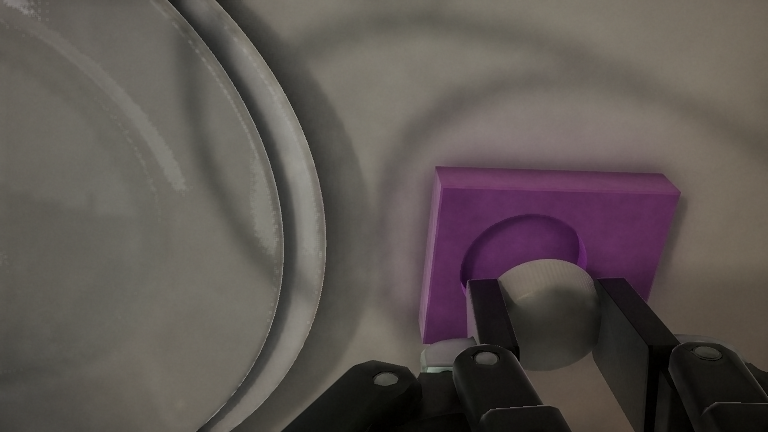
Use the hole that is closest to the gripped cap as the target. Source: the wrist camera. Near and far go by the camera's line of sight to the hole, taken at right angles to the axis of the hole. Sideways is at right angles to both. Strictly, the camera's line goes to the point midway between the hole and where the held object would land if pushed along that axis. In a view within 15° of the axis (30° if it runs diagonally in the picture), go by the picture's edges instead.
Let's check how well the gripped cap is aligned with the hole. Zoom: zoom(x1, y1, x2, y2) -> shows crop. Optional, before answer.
zoom(440, 150, 660, 370)
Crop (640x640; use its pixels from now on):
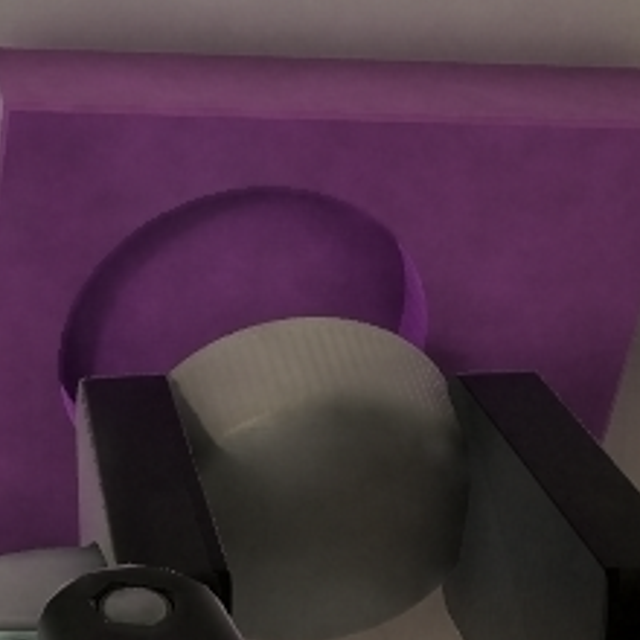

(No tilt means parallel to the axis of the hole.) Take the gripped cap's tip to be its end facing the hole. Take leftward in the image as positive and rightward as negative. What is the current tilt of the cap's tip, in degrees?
-3°

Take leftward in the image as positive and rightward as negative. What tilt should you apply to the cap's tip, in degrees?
3°

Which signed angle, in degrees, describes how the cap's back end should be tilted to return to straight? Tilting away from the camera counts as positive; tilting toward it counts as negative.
-3°

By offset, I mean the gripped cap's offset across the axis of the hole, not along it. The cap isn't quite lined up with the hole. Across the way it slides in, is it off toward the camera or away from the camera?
away

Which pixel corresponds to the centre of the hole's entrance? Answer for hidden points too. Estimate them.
(242, 349)

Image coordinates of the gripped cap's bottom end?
(288, 450)

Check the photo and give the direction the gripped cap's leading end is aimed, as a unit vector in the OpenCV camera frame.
[-0.04, -0.53, 0.84]

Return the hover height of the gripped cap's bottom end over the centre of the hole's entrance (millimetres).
13.2 mm

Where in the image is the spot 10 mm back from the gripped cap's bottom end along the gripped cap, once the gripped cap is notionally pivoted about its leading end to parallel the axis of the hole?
(321, 523)

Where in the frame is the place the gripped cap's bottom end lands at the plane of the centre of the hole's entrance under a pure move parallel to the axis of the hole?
(251, 365)
